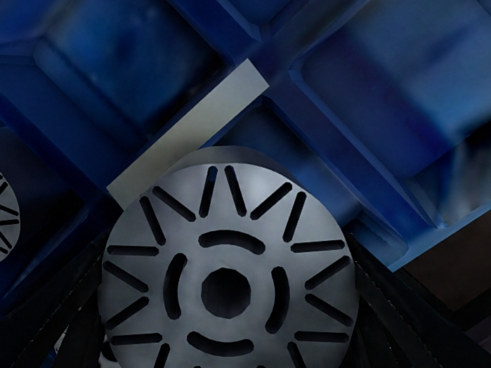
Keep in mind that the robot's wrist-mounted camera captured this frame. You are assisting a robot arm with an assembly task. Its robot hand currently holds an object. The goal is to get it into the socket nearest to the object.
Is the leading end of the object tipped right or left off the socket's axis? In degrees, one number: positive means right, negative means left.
-5
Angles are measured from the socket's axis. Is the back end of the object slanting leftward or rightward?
It slants rightward.
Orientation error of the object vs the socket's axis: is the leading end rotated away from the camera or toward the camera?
Away
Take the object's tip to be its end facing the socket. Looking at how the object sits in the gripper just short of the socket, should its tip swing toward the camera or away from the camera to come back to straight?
Its tip should swing 11° toward the camera.
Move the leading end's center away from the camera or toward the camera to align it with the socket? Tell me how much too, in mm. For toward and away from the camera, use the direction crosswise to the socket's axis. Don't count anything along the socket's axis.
13.6 mm away
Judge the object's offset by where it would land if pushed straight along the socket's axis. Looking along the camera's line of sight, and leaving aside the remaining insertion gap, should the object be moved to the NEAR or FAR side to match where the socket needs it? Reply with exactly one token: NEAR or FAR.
FAR
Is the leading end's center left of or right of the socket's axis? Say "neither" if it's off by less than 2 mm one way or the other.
Left
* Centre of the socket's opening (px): x=261, y=231
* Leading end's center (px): x=227, y=231
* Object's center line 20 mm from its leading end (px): x=226, y=255
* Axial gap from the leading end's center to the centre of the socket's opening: 22.8 mm
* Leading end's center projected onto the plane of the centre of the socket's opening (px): x=231, y=204
